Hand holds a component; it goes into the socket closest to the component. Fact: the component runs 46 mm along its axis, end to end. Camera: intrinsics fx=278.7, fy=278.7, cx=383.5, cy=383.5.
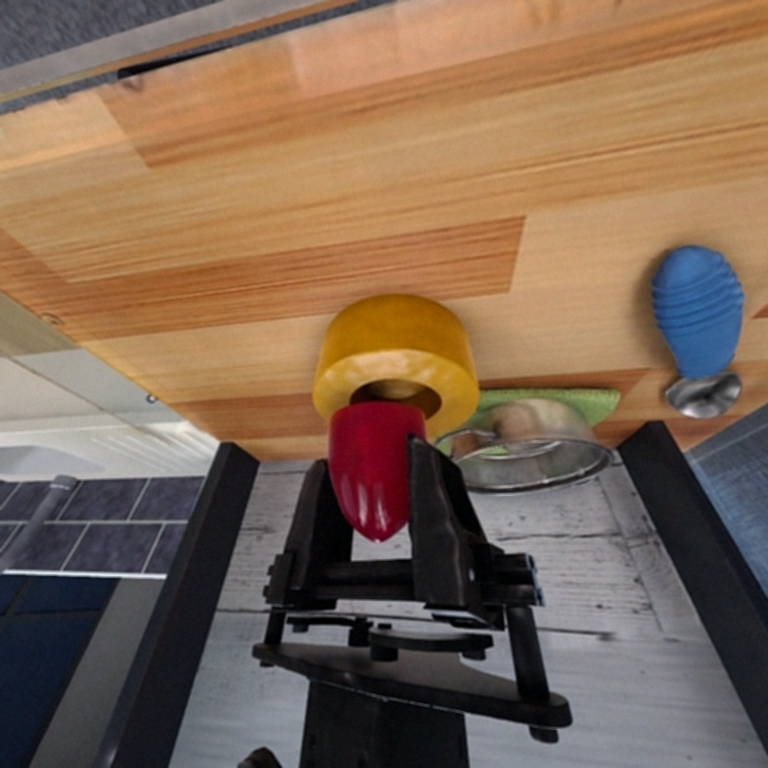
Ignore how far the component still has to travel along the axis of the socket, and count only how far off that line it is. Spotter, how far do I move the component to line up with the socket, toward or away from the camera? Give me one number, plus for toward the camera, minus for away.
-3 mm
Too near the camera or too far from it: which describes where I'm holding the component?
Too near the camera.
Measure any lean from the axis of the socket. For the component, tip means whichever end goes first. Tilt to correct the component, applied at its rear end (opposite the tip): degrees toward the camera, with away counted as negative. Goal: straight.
7.4°
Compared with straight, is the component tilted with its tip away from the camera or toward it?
It's tilted with its tip toward the camera.
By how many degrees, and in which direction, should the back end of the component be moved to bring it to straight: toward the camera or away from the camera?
7.4°, toward the camera
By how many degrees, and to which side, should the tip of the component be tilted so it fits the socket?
4.8° to the right
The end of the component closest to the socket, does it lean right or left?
It leans left.
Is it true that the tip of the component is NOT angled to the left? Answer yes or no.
no
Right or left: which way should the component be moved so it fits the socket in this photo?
right
